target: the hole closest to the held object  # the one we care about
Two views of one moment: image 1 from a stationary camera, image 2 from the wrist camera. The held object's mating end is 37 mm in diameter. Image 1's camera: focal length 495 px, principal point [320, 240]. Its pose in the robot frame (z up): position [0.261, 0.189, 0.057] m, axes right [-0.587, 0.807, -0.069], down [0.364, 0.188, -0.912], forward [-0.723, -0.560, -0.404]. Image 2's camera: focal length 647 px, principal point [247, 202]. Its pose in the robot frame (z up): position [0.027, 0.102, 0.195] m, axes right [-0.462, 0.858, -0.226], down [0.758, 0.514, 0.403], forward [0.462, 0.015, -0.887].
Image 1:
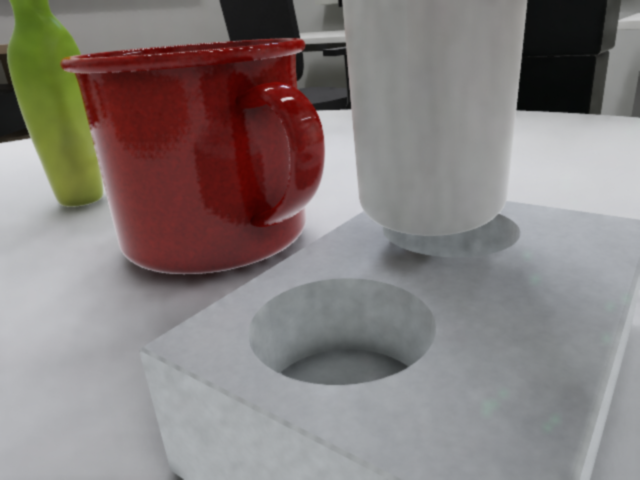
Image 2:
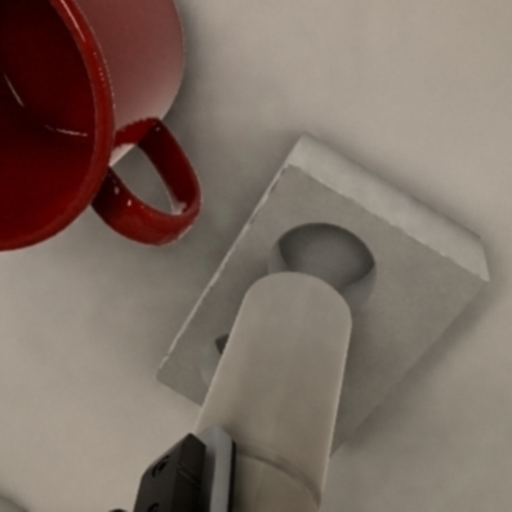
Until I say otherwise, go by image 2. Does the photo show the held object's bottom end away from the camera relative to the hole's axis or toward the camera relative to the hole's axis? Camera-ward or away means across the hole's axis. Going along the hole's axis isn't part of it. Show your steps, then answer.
Image 2: leading end at [297, 311], hole at [321, 271]
Image 1: leading end at [430, 201], hole at [449, 228]
Let g be the gap along the axis, d the offset away from image 2's camera, and s the offset to the right in image 2
s ≈ -4.2 mm
In image 2 it looks 14.9 mm out along the axis: 0.51 g + 0.86 d + 0.02 s = 14.9
In image 1 it looks 6.8 mm out along the axis: 0.92 g - 0.39 d - 0.03 s = 6.8
Solving: g = 11.7 mm, d = 10.5 mm
So: Away

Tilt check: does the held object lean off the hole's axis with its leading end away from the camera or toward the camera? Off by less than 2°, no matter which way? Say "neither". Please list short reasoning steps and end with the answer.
If it were straight, the held object would be seen about 35° from end-on
It's seen about 44° from end-on
Its tail end leans 44 - 35 = 9° away from the camera, so its leading end points toward the camera
So: Toward

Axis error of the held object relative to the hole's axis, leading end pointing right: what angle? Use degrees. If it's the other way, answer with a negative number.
0
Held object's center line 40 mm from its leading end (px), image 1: [431, 39]
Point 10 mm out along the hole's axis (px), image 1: [450, 194]
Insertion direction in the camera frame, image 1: [0.07, 0.91, 0.40]
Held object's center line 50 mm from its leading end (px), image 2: [263, 433]
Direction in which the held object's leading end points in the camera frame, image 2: [0.25, -0.54, 0.80]
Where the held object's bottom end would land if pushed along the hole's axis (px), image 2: [302, 293]
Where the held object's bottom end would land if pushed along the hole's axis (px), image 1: [430, 242]

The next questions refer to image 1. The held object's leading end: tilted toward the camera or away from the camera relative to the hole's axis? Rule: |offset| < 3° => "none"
Away

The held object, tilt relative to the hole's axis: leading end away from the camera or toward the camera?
Away
